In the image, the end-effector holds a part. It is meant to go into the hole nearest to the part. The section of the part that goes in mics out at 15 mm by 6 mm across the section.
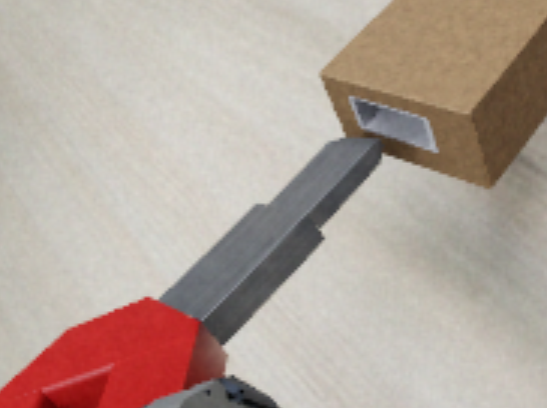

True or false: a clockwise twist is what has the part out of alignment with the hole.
False

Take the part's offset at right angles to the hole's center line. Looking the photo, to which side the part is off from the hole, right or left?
Left
